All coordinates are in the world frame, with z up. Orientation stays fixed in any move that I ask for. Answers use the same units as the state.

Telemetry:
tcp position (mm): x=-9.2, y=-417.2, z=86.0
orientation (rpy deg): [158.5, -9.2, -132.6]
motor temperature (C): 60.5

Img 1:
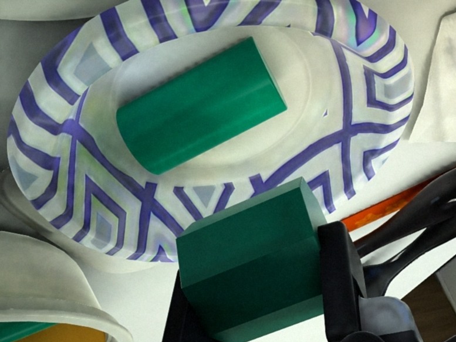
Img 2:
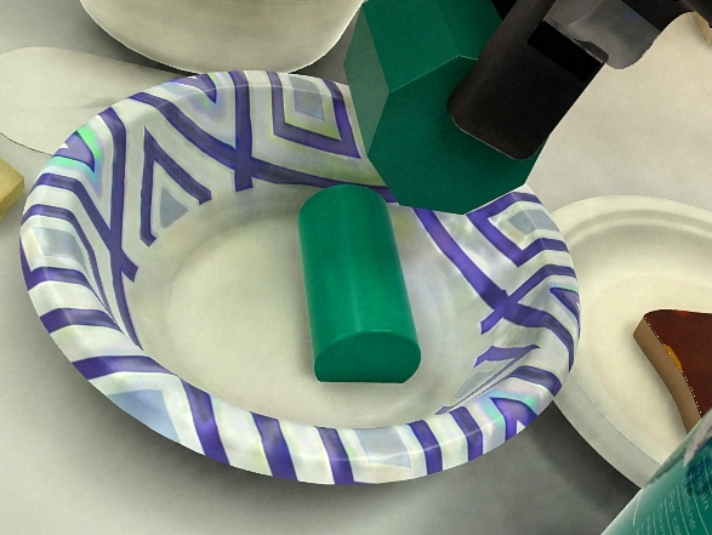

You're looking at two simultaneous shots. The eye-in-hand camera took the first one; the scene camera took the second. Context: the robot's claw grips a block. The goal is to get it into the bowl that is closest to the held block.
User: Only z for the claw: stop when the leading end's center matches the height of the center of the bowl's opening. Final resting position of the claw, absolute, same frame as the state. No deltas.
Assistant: x=-9.2, y=-417.2, z=55.1
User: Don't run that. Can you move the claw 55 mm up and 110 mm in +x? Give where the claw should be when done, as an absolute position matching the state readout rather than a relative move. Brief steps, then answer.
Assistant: Now at x=-9.2, y=-417.2, z=86.0
Move by x=110.0, y=0.0, z=55.0
x: -9.2 + 110.0 = 100.8
y: -417.2 + 0.0 = -417.2
z: 86.0 + 55.0 = 141.0
Final answer: x=100.8, y=-417.2, z=141.0
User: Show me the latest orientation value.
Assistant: [158.5, -9.2, -132.6]
